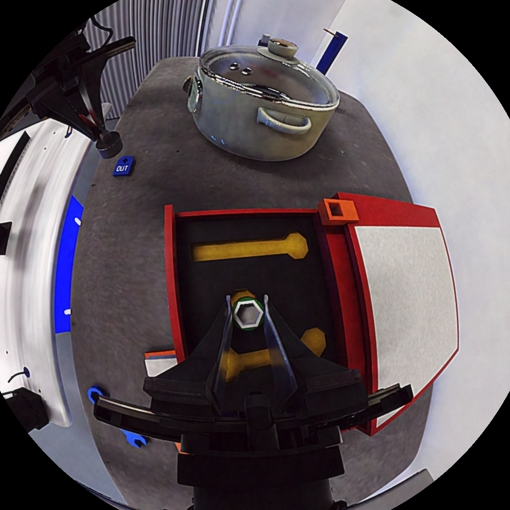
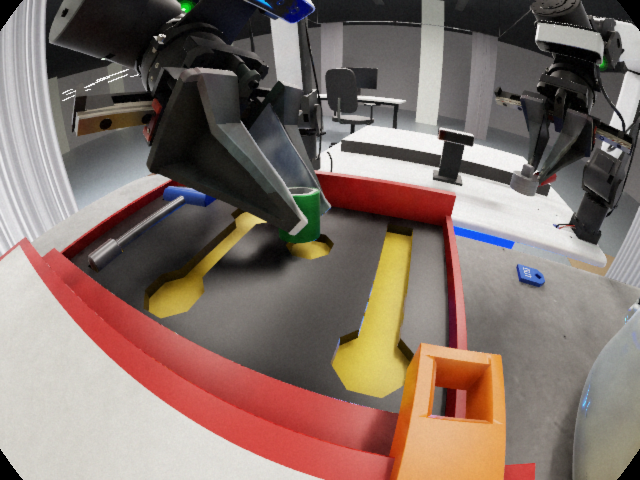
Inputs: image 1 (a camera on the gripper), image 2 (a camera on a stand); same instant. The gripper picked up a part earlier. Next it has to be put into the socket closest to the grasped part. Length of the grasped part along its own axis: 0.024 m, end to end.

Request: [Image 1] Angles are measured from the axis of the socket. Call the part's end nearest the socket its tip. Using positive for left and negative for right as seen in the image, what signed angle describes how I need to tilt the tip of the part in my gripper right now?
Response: 9°
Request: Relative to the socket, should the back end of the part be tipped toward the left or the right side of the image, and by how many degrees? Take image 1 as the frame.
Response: Toward the right side, 9 degrees
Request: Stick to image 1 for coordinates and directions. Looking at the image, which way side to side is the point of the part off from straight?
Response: Right
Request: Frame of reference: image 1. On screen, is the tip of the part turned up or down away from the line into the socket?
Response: up
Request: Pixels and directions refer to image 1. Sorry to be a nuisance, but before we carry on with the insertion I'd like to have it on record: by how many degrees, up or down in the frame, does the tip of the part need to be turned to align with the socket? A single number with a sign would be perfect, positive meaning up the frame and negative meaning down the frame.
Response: -5°
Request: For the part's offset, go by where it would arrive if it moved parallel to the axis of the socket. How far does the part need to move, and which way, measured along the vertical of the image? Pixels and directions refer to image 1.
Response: 5.1 mm toward the top
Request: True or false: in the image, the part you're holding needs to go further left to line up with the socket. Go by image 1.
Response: True
